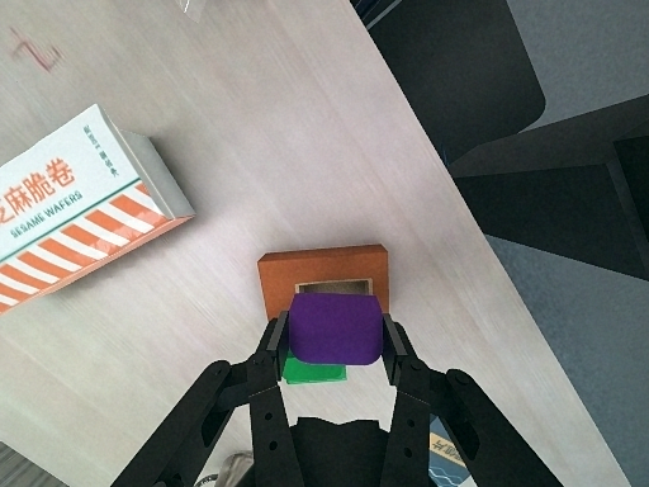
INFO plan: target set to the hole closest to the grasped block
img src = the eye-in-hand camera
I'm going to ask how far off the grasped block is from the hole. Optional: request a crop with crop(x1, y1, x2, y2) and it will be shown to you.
crop(230, 260, 390, 420)
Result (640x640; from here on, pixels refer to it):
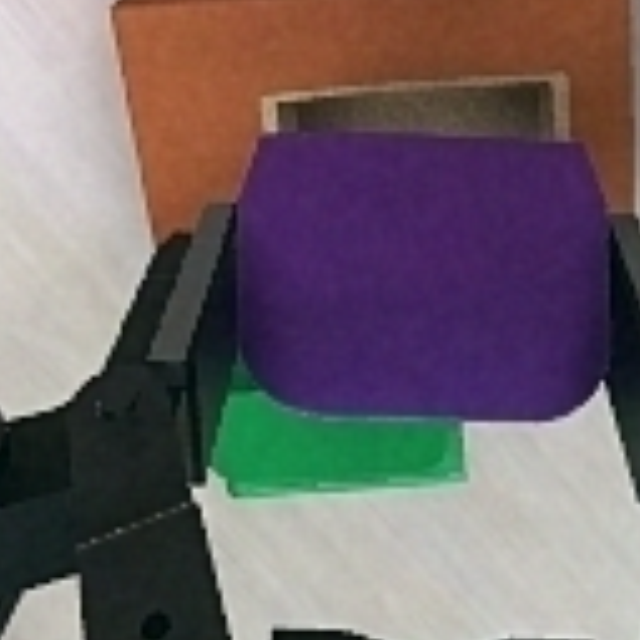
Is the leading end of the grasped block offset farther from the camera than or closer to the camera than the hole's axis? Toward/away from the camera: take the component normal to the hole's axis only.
closer
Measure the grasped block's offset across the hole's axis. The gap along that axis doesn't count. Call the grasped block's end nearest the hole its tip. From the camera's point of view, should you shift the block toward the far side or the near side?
The far side
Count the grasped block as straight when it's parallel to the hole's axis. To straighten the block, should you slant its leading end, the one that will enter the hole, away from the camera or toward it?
away
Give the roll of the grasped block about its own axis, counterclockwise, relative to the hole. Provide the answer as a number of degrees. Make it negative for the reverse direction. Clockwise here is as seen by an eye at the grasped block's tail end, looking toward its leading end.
-6
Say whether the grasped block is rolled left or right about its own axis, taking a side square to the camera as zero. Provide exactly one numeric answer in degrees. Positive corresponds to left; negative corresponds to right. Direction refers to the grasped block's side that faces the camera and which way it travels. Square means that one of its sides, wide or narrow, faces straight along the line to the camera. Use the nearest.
-3
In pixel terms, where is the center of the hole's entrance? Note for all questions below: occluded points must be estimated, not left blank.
(418,153)
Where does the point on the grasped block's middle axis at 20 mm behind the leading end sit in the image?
(421,274)
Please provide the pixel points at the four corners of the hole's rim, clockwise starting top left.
(274,99), (553,79), (558,207), (291,224)
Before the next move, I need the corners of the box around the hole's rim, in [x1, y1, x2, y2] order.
[274, 79, 558, 224]
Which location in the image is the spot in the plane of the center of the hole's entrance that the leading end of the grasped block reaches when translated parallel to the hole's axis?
(417,122)
